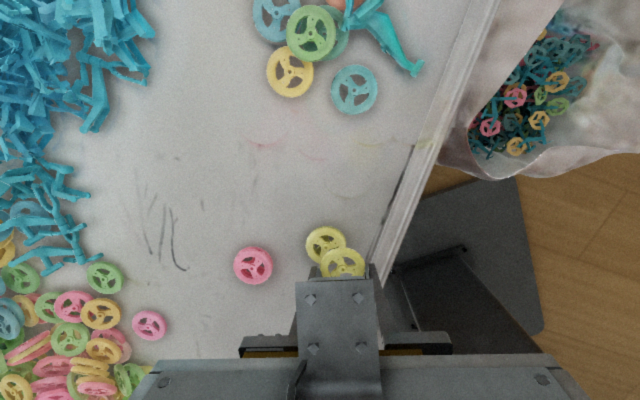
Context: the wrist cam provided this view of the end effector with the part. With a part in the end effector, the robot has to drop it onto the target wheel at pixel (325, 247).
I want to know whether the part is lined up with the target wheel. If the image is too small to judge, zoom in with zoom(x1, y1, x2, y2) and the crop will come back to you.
zoom(270, 200, 400, 330)
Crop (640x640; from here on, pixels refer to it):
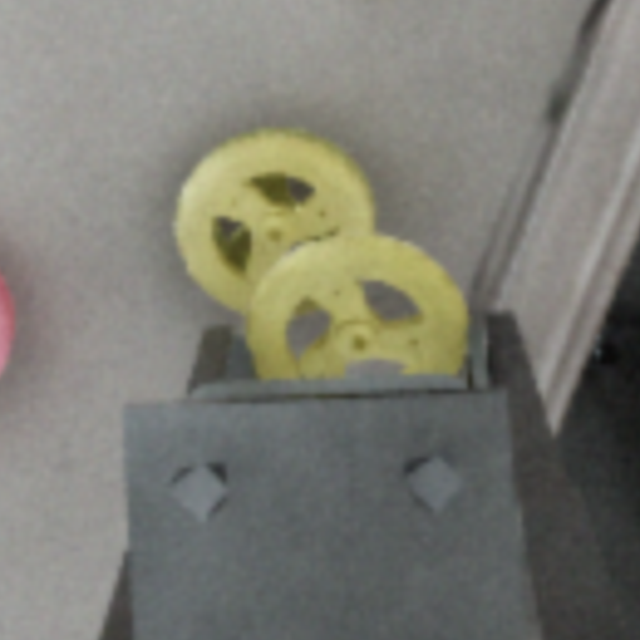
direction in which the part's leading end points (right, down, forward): [0.03, -0.39, 0.92]
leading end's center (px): (356, 321)

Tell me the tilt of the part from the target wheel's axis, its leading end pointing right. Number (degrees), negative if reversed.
0
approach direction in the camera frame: [0.04, -0.31, 0.95]

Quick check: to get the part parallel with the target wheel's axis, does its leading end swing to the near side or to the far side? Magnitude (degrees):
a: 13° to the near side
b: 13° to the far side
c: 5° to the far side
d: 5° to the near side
c

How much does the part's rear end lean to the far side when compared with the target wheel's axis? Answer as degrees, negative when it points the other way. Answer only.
5
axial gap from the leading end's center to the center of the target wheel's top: 21 mm
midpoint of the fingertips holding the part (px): (361, 370)
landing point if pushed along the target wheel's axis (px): (351, 250)
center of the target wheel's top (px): (273, 235)

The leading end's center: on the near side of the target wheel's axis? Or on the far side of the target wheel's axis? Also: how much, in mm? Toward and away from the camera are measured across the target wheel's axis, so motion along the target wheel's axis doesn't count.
3 mm to the far side
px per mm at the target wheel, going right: 6.6
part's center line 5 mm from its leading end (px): (357, 343)
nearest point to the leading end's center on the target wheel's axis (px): (270, 305)
